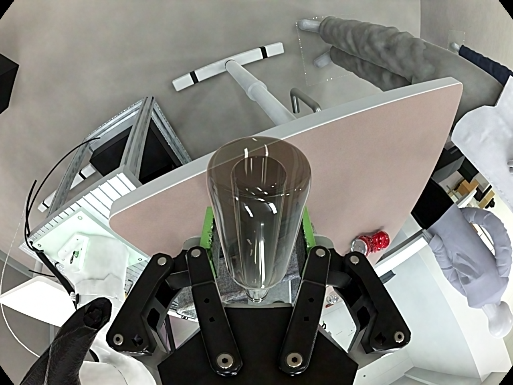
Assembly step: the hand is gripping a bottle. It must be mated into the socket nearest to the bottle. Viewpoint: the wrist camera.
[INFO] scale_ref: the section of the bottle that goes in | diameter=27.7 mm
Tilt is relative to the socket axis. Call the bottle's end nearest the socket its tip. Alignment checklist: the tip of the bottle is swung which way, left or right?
left

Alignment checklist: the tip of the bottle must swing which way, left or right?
right

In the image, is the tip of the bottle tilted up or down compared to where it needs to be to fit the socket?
down

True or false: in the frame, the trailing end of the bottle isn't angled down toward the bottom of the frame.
True

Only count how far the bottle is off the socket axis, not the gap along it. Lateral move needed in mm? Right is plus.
4.3 mm
